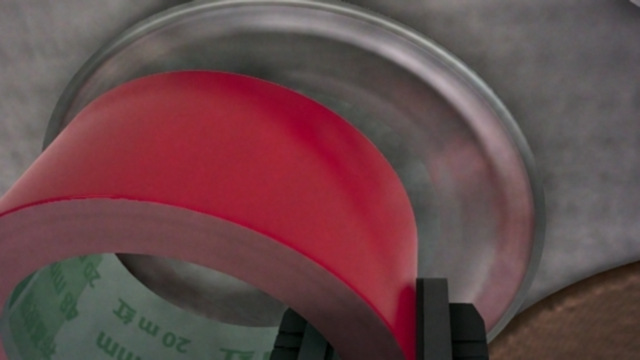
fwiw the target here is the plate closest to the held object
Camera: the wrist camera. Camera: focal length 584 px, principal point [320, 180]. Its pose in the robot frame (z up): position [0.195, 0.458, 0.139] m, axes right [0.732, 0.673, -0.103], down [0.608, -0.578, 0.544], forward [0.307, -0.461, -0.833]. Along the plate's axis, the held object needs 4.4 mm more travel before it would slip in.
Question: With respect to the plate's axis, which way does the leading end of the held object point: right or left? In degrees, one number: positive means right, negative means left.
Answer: 1
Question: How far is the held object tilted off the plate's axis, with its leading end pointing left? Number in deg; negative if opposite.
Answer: -1
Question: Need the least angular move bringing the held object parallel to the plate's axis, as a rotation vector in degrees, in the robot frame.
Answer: [-4, -1, 0]
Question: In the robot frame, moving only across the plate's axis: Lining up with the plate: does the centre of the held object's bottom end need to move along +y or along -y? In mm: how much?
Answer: 5.8 mm +y
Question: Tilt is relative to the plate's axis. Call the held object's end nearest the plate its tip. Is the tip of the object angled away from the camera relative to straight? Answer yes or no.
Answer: no
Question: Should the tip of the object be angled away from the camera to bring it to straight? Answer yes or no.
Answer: yes
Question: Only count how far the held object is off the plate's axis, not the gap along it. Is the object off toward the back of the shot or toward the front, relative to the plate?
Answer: Toward the front
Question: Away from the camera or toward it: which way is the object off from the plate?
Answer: toward
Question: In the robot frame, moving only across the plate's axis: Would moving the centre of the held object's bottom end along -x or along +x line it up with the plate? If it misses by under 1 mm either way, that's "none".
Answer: +x
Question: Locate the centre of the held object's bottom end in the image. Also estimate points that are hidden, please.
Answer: [231, 236]
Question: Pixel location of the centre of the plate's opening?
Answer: [285, 244]
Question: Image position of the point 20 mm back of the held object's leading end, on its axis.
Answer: [211, 291]
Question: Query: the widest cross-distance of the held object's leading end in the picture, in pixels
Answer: 375
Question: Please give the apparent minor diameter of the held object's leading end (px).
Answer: 268
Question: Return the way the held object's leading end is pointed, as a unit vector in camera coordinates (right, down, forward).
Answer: [0.14, -0.60, 0.79]
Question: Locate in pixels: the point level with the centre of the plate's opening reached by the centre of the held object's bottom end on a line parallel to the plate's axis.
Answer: [235, 227]
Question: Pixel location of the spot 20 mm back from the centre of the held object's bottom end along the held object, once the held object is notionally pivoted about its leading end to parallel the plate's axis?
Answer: [213, 287]
